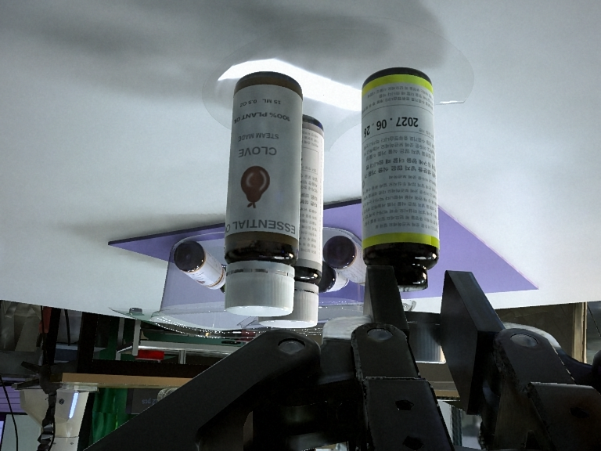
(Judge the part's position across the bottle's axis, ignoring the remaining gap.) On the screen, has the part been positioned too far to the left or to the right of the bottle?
It has been positioned too far to the right.
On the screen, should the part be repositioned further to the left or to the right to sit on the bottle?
It should be repositioned further to the left.
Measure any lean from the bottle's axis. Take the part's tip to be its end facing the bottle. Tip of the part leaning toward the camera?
Yes
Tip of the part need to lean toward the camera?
No
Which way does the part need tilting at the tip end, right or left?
Left
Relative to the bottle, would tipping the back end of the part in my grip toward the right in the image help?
Yes
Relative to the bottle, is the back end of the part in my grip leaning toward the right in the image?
No
